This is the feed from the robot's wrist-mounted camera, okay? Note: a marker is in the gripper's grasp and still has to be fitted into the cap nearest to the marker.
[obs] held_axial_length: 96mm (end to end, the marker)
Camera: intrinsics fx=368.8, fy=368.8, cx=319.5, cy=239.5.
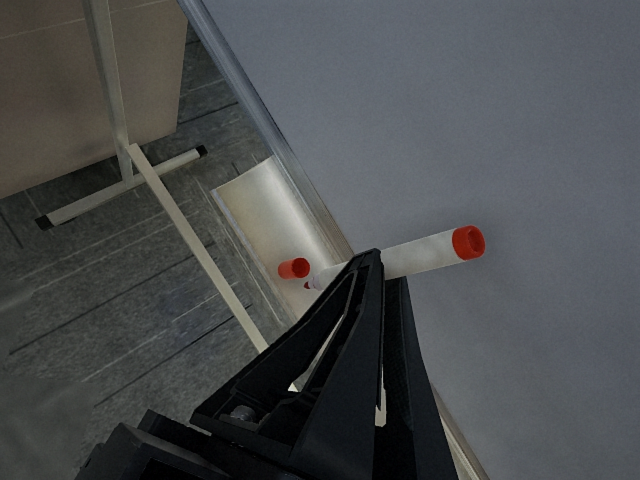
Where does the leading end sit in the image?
(304, 286)
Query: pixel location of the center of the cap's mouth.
(300, 267)
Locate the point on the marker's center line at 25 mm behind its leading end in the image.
(334, 278)
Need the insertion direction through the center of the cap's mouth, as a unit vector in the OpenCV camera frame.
[-0.41, 0.13, 0.90]
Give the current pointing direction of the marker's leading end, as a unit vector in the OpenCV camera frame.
[-0.56, 0.24, 0.79]
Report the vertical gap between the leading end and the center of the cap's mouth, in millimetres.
1.1
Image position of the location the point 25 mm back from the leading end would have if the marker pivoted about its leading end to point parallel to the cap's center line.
(325, 285)
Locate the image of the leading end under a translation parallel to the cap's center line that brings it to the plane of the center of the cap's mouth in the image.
(303, 286)
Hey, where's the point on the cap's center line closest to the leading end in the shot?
(301, 267)
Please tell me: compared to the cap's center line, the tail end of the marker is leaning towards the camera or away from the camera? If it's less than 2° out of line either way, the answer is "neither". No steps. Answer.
Away
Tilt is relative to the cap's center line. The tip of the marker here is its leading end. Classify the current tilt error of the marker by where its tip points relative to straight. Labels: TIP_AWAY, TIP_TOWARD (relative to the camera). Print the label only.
TIP_TOWARD
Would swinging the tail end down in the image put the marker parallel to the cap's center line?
Yes
